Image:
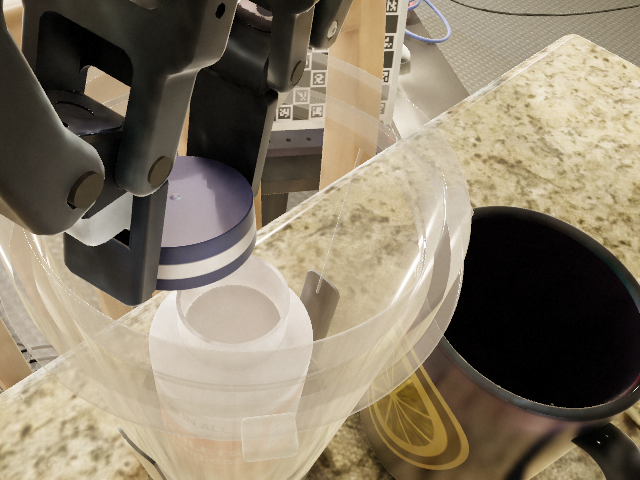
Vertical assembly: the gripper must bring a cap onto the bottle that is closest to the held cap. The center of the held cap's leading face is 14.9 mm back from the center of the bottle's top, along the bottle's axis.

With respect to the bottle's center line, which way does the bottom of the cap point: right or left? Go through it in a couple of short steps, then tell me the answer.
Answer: Bottom at (180, 237)
10 mm back along its center line: (176, 207)
If it were straight, that would be at (178, 212)
The difference has a component of 1.7 px left
At about 4.07 px/mm, that's 1.7 / 4.07 = 0.4 mm
Its rear end leans asin(0.4 / 10) = 2° that way, so its bottom points right
=> right
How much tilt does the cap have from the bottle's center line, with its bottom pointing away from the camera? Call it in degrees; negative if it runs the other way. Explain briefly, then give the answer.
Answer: Bottom at (180, 237)
10 mm back along its center line: (176, 207)
If it were straight, that would be at (178, 212)
The difference has a component of 5.5 px away from the camera
At about 2.95 px/mm, that's 5.5 / 2.95 = 1.9 mm
Its rear end leans asin(1.9 / 10) = 11° that way, so its bottom points towards the camera
=> -11
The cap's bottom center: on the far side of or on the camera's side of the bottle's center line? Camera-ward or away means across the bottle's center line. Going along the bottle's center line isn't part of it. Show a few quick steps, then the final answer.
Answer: Bottom at (180, 237), bottle at (234, 297)
Gap along the axis ≈ 14.9 mm
Pushed straight on, it lands at (183, 270)
Its miss has a component of 28.8 px away from the camera
Scale that way ≈ 2.92 px/mm
Offset = 28.8 / 2.92 = 9.9 mm
=> far side
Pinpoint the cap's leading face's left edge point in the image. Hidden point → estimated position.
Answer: (101, 242)
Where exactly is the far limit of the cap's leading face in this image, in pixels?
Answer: (182, 193)
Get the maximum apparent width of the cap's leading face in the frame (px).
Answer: 157
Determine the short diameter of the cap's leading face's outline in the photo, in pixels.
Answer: 98
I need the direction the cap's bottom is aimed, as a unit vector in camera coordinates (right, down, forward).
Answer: [-0.06, 0.76, 0.65]
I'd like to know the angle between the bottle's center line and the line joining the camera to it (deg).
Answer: 33
